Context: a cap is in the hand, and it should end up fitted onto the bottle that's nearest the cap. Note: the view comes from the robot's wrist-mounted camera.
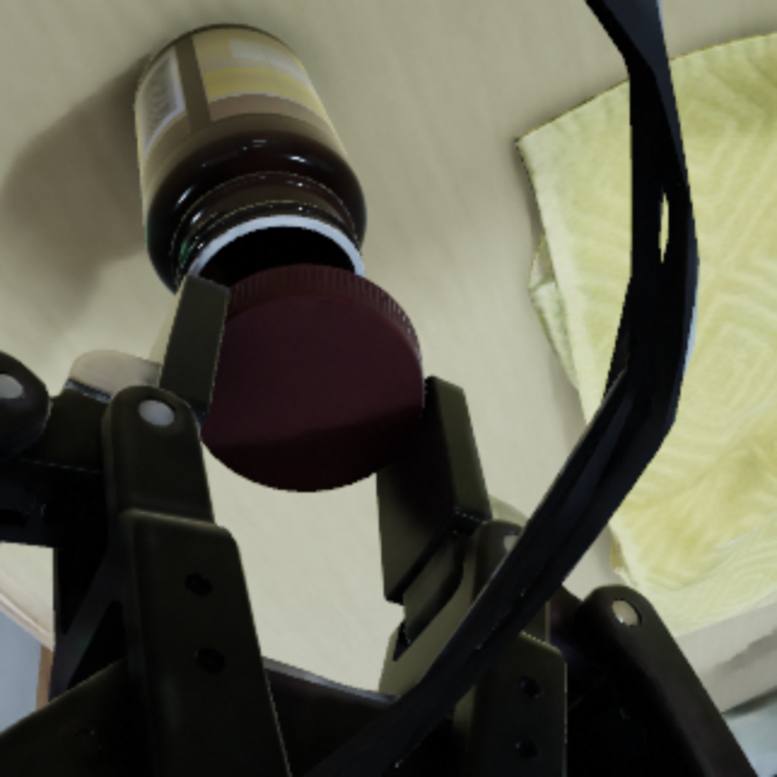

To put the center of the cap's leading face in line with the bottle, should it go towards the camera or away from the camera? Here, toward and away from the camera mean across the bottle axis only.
Towards

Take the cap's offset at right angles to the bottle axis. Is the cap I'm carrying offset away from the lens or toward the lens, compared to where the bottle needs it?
It's offset away from the lens.

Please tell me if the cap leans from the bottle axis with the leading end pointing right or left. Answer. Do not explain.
Right

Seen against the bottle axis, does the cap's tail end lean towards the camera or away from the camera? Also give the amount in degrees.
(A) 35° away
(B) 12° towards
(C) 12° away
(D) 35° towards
B

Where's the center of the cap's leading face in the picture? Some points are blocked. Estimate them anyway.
(305, 368)

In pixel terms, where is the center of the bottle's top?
(275, 296)

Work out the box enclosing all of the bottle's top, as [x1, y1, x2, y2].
[182, 217, 366, 365]

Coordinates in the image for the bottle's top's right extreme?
(366, 270)

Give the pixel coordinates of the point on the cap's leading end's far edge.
(326, 457)

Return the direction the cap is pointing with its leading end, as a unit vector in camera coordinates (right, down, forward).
[0.03, -0.49, 0.87]

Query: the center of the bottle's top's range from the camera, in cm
17.1 cm

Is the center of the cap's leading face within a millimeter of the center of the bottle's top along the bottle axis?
No

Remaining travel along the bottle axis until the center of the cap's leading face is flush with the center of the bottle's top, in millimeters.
17.4 mm

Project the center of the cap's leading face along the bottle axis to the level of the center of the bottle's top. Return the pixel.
(287, 307)

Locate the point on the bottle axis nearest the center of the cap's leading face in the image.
(292, 356)

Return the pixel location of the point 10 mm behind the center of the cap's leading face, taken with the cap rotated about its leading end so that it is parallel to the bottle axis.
(316, 407)
